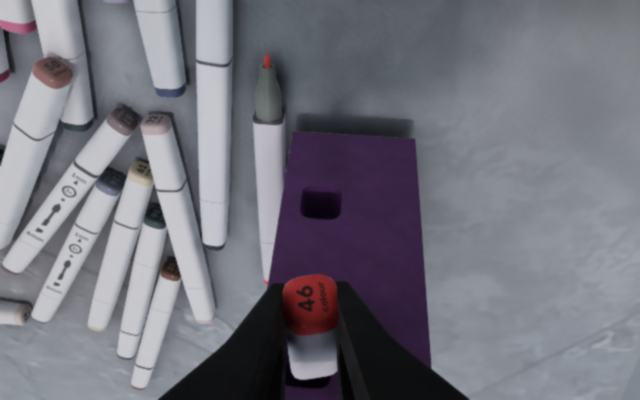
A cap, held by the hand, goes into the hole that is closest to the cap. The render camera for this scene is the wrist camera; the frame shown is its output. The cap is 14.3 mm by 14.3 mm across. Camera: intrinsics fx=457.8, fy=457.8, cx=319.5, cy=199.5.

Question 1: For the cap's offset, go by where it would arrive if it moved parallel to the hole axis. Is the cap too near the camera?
Yes
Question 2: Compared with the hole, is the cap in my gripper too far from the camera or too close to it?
It's too close to the camera.
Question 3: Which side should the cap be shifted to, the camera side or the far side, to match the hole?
The far side, 2.5 mm.
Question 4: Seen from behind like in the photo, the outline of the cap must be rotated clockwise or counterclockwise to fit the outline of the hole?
clockwise
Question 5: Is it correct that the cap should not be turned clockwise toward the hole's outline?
No
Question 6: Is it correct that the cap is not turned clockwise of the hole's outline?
Yes
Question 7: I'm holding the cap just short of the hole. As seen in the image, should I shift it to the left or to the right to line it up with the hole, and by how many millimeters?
To the left, 2.2 mm
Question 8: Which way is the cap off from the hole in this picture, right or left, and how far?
Right, 2.2 mm
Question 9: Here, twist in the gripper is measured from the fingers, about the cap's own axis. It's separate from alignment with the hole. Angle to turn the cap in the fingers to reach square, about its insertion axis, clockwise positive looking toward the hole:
+7.2°
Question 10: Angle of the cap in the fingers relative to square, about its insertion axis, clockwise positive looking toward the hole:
-7.2°
